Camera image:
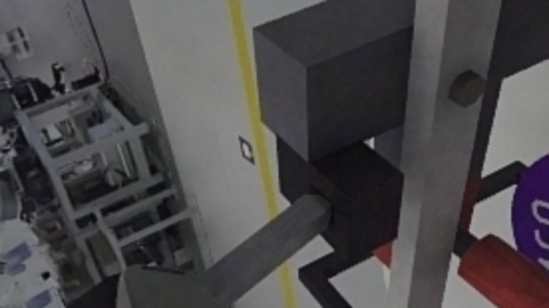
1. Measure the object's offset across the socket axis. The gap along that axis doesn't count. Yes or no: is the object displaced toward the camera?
Yes
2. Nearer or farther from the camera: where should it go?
farther
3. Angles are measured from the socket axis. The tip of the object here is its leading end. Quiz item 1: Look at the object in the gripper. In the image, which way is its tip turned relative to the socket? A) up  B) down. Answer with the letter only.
A
